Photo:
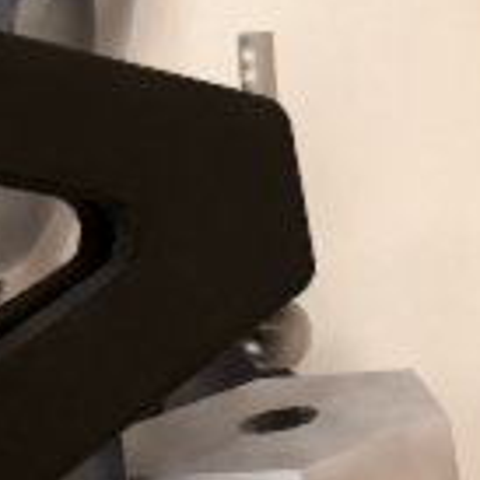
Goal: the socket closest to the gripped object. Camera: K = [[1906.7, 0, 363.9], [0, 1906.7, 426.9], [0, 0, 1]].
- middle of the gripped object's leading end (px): [278, 366]
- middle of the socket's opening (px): [278, 420]
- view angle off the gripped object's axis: 85°
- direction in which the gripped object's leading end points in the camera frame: [0.05, 0.99, 0.13]
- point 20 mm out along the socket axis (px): [230, 173]
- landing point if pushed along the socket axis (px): [288, 418]
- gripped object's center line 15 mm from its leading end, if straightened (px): [242, 180]
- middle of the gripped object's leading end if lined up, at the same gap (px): [268, 368]

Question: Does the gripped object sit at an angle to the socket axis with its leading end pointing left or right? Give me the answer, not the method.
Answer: left

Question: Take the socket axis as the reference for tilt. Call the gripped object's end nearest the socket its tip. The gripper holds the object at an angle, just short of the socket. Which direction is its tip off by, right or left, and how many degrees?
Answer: Left, 7 degrees

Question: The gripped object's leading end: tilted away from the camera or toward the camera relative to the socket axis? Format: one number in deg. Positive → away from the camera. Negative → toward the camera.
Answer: -9

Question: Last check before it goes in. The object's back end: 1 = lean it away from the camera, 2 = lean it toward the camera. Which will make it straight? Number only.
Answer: 2
